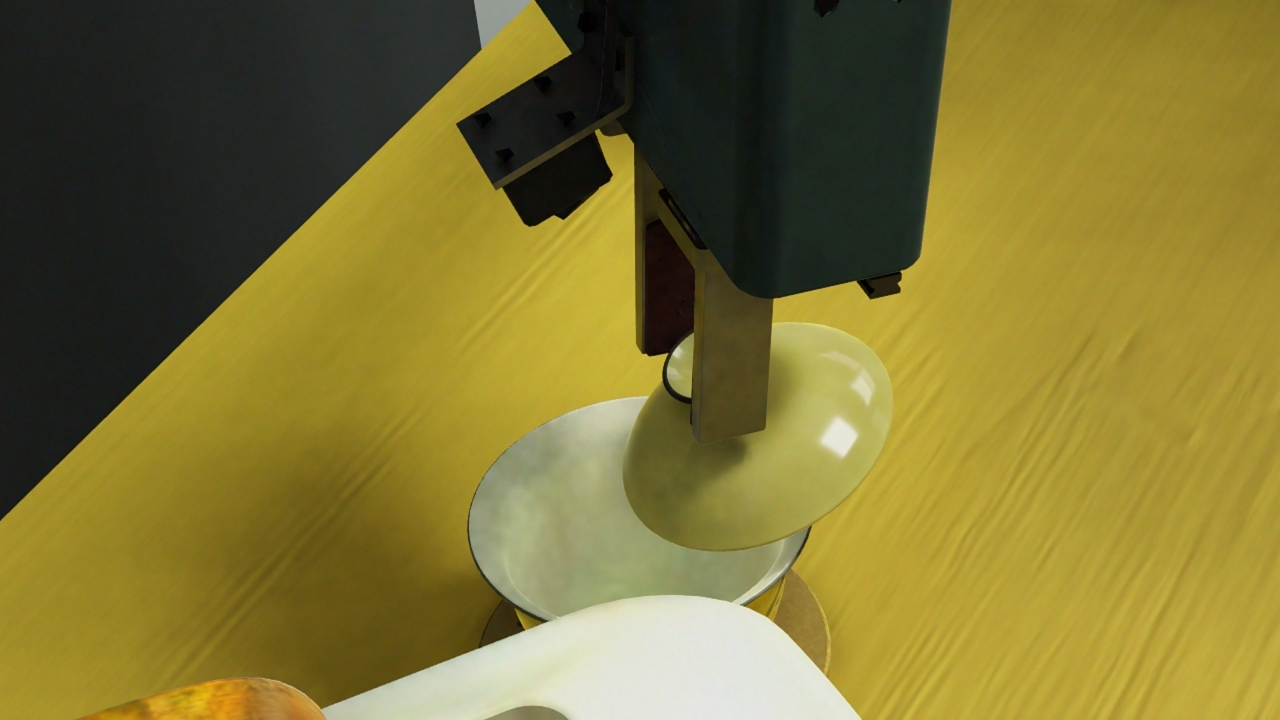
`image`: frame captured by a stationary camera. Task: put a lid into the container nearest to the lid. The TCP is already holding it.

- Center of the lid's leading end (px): (757, 436)
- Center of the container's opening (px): (640, 509)
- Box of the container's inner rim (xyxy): [474, 400, 804, 629]
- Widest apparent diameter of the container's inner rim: 333 px
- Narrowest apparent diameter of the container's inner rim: 225 px
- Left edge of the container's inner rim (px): (473, 526)
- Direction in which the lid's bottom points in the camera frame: [0.39, 0.64, 0.66]
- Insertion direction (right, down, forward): [0.09, 0.77, 0.63]
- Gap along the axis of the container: 0.0128 m
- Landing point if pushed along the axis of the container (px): (760, 472)

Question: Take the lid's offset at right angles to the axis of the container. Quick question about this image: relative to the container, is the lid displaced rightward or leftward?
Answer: It's displaced rightward.

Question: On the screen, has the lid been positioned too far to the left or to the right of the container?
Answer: It has been positioned too far to the right.

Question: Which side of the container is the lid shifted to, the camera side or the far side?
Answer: The far side, 9.2 mm.

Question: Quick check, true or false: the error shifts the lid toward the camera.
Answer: False

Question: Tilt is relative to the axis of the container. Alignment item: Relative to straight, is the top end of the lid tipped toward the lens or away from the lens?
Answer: The top end is tipped 5° toward the lens.

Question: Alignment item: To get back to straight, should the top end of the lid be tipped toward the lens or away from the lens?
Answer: The top end should be tipped 5° away from the lens.

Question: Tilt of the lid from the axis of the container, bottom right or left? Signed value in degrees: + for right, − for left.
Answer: 18

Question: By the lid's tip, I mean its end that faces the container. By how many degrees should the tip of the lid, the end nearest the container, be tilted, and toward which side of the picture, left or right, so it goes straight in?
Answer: 18° to the left
